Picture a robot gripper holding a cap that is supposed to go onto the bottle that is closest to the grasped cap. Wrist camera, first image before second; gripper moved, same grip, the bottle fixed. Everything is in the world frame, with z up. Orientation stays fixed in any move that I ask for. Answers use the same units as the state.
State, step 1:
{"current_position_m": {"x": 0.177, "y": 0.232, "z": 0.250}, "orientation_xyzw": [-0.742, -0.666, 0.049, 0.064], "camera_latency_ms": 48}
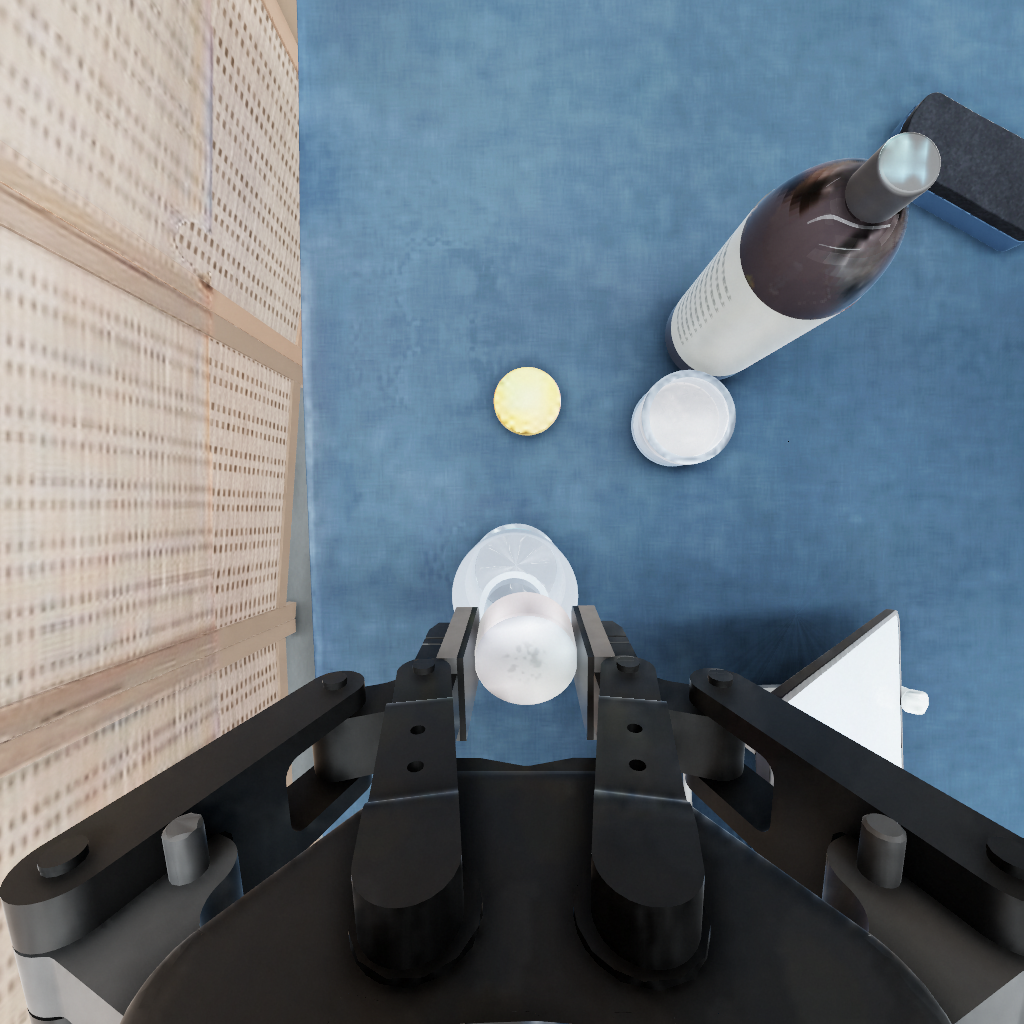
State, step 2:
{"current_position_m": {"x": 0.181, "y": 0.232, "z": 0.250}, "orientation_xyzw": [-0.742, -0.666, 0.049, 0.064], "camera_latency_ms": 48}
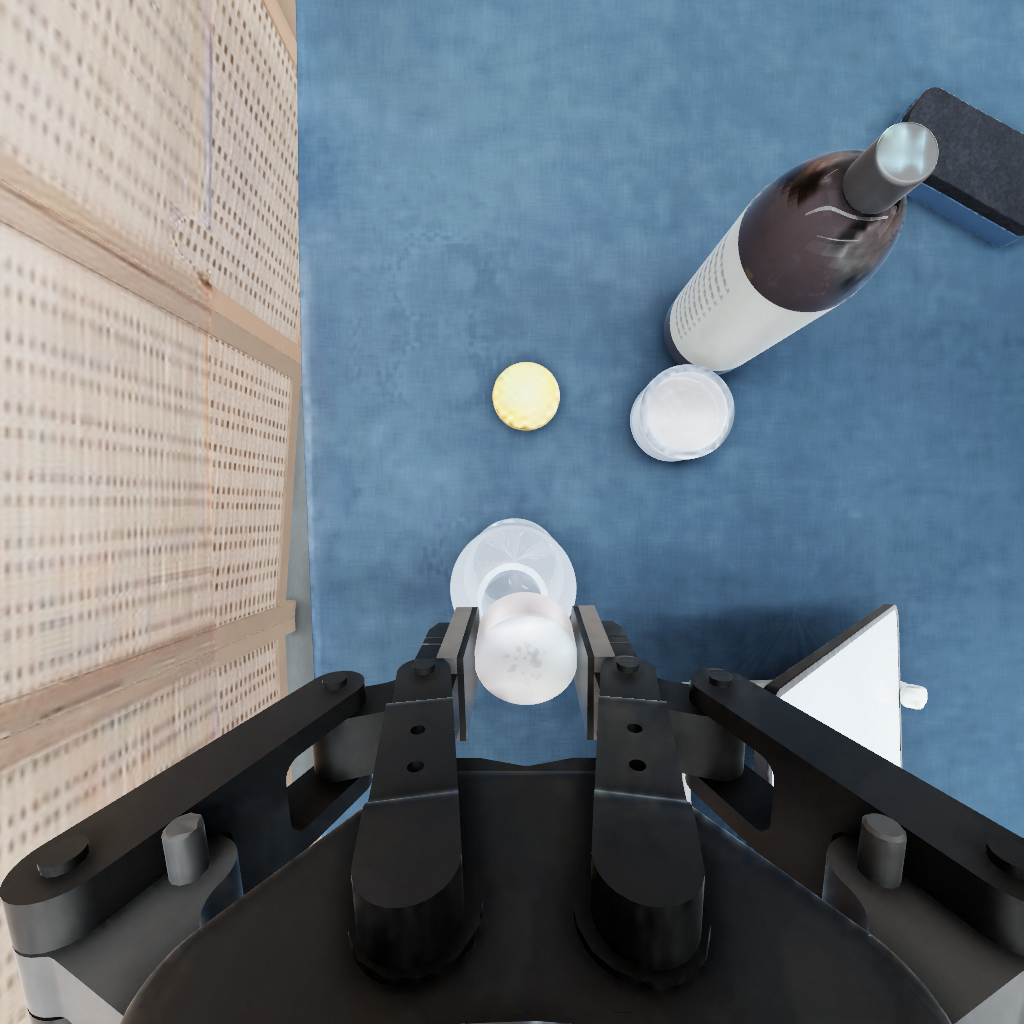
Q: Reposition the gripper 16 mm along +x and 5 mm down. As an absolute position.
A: {"x": 0.197, "y": 0.232, "z": 0.245}

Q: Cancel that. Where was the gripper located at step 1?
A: {"x": 0.177, "y": 0.232, "z": 0.250}

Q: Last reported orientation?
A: [-0.742, -0.666, 0.049, 0.064]
